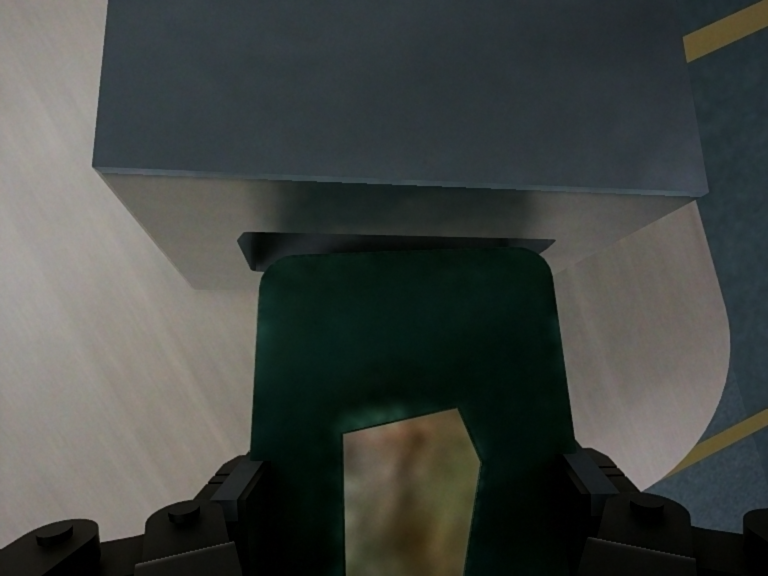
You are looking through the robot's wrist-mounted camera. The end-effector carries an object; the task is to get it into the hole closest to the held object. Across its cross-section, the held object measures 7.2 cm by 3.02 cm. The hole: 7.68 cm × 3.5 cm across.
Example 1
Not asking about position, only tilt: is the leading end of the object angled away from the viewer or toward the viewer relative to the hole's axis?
Away
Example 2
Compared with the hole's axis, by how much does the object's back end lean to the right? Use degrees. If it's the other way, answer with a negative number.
-0.1
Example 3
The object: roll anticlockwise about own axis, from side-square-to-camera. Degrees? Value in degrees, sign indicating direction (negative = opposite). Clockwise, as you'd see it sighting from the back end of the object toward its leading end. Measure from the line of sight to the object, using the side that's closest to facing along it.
1.0
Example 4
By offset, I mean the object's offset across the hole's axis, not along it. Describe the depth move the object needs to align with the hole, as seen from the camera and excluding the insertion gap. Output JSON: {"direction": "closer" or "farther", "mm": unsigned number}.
{"direction": "closer", "mm": 3.6}
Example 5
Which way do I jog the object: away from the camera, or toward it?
toward
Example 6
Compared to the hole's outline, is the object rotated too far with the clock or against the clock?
against
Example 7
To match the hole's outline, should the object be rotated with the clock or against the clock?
with
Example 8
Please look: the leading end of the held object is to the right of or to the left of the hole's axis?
Right
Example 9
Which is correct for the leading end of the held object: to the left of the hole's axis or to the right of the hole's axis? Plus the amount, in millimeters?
Right, 2.3 mm
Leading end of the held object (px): (402, 268)
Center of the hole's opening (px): (393, 256)
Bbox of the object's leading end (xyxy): [279, 243, 521, 291]
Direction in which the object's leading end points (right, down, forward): [-0.02, -0.94, 0.35]
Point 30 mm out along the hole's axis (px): (397, 373)
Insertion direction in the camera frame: [-0.03, -0.98, 0.22]
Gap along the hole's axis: 2.3 mm
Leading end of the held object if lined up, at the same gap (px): (393, 265)
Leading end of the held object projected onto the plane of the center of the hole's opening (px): (402, 260)
